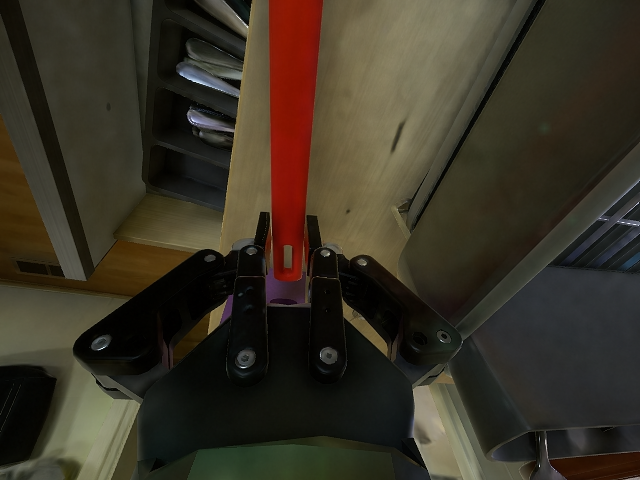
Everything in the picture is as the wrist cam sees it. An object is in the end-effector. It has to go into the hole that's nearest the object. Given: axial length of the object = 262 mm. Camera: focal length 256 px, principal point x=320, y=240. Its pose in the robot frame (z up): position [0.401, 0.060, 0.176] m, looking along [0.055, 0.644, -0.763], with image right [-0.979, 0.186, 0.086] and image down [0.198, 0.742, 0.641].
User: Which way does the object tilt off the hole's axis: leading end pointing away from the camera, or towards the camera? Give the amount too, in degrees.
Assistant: 0°

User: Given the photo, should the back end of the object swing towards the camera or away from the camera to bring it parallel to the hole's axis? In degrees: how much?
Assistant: 0°

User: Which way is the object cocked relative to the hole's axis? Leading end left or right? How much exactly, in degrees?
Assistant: Right, 3°

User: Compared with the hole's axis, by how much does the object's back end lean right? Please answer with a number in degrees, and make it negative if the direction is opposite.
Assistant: -3

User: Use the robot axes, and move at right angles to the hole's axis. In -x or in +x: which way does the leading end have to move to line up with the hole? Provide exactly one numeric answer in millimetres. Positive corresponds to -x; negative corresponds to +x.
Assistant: -1

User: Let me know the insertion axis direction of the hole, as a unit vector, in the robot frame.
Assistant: [0.34, 0.94, 0.00]

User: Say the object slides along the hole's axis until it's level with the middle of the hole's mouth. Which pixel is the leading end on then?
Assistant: x=284, y=304

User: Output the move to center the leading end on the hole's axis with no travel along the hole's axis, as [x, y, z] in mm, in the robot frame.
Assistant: [0.7, -0.3, -0.5]

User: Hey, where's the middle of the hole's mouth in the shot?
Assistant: x=283, y=303

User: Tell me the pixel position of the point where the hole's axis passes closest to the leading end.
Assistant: x=286, y=278

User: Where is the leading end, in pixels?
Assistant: x=287, y=278

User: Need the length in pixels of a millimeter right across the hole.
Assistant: 1.2

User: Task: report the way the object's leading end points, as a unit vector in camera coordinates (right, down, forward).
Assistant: [-0.10, 0.77, 0.63]
